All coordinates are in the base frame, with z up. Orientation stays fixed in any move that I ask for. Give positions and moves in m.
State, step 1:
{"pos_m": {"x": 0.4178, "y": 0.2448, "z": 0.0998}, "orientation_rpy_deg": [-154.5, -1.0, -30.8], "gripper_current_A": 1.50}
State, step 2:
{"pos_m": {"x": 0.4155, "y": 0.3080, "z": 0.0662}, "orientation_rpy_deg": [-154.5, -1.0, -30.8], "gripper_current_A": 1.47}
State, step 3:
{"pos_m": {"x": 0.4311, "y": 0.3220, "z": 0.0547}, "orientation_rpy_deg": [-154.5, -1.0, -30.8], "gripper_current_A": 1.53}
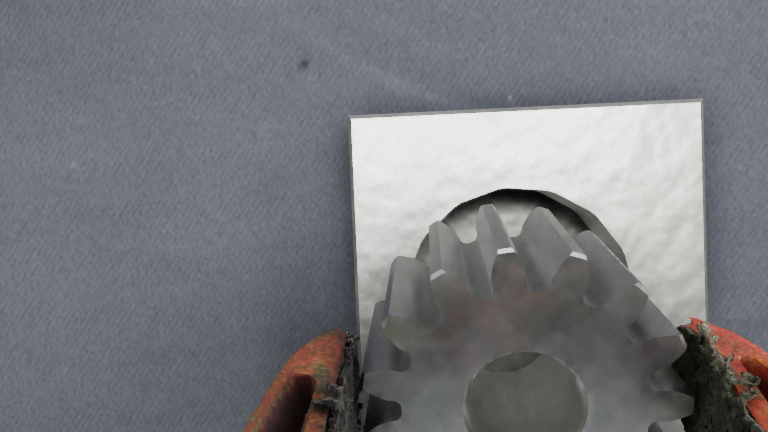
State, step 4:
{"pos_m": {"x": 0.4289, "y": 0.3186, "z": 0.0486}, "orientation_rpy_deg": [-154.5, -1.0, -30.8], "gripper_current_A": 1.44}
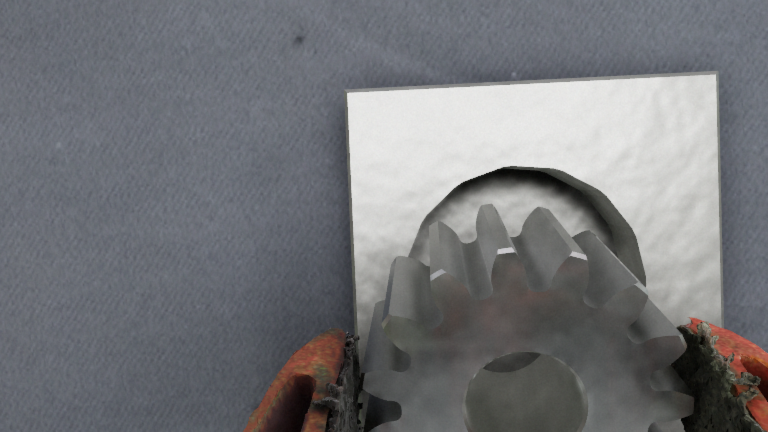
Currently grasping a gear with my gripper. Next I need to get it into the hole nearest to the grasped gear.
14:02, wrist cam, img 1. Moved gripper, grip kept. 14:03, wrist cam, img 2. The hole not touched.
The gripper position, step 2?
{"x": 0.4155, "y": 0.3080, "z": 0.0662}
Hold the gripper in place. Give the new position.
{"x": 0.4289, "y": 0.3186, "z": 0.0486}
